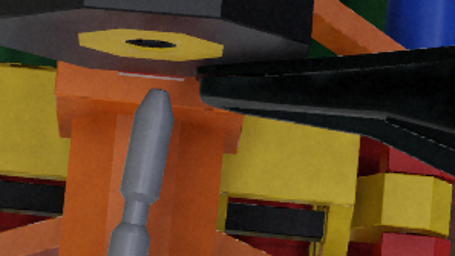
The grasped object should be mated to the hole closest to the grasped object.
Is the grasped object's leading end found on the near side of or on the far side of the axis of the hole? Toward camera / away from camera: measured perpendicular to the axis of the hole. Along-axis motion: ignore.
near side
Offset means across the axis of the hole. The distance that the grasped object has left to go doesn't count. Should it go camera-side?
No.
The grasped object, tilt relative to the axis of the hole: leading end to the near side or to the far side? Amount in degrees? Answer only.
near side, 1°
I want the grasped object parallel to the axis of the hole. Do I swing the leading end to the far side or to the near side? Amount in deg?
far side, 1°
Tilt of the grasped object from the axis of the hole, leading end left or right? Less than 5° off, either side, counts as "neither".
right
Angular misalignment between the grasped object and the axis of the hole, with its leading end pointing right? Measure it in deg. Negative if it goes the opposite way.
7
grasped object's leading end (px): (159, 89)
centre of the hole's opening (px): (151, 44)
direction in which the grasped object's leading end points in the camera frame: [0.18, -0.97, 0.14]
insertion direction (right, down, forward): [0.07, -0.99, 0.16]
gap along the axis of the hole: 8.2 mm
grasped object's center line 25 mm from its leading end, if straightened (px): (147, 254)
